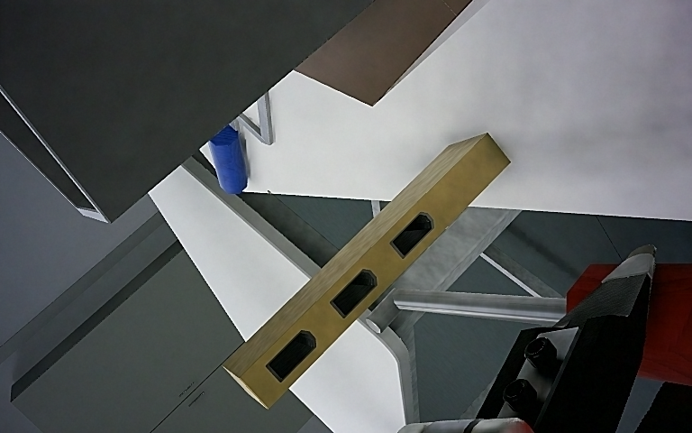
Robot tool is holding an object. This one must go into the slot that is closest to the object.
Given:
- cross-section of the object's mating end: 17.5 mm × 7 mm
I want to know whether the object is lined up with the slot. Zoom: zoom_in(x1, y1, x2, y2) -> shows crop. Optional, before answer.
zoom_in(340, 200, 550, 410)
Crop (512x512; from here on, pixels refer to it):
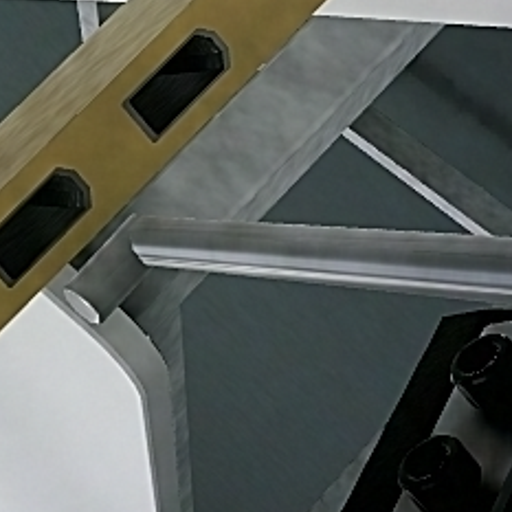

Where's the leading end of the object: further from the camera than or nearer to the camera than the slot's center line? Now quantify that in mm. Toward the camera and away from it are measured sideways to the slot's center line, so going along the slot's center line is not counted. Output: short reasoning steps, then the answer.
Leading end at (108, 263), slot at (37, 223)
Gap along the axis ≈ 20.4 mm
Pushed straight in, it lands at (59, 256)
Its miss has a component of 25.9 px further from the camera
Scale that way ≈ 5.9 px/mm
Offset = 25.9 / 5.9 = 4.4 mm
Answer: Further, 4.4 mm

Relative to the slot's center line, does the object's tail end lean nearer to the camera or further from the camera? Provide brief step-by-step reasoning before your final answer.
Leading end at (108, 263)
50 mm back along its center line: (298, 285)
If it were straight, that would be at (265, 287)
The difference has a component of 33.3 px further from the camera
At about 7.31 px/mm, that's 33.3 / 7.31 = 4.6 mm
Its tail end leans asin(4.6 / 50) = 5° that way, so its leading end points nearer to the camera
Answer: Further

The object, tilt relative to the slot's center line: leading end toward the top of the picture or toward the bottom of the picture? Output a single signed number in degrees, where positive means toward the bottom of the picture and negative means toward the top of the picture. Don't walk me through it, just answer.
1

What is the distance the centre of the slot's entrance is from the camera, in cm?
28.5 cm

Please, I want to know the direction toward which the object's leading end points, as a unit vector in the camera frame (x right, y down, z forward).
[-0.42, 0.06, 0.91]
